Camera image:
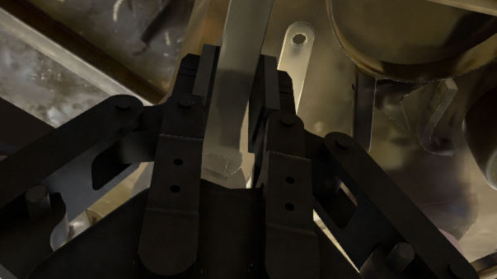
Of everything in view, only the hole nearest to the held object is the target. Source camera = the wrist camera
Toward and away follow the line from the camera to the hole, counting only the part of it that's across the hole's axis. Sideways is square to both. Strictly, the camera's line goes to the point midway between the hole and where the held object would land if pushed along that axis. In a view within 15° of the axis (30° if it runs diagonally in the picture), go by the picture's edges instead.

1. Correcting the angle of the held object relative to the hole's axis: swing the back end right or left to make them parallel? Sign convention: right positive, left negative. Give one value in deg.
16

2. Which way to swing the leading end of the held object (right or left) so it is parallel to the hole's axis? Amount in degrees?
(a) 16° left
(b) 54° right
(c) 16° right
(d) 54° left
a

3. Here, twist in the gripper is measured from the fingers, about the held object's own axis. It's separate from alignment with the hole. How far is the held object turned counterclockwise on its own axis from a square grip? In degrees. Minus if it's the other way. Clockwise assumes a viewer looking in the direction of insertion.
-1

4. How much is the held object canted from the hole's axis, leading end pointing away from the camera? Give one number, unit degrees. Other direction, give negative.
11

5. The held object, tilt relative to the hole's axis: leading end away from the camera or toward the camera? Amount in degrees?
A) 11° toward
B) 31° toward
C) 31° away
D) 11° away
D

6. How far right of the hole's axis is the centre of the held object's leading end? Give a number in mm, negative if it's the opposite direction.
4.0

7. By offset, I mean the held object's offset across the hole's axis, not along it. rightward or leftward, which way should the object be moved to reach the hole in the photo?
leftward

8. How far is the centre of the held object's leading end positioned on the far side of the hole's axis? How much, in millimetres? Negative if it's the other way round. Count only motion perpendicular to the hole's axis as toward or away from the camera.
-3.7

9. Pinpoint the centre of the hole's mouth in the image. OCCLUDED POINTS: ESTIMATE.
(203, 169)

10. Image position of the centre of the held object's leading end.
(211, 172)

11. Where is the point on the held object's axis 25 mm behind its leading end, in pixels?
(219, 139)

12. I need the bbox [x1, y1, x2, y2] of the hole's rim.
[179, 157, 227, 182]

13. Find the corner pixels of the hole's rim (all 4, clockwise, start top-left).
(180, 157), (227, 176), (226, 182), (179, 162)

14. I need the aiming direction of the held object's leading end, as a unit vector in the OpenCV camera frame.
[-0.18, 0.68, 0.71]

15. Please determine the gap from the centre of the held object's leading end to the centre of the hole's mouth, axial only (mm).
5.6

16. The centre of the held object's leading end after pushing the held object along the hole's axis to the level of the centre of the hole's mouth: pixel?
(206, 178)

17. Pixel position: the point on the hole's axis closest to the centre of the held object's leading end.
(208, 163)
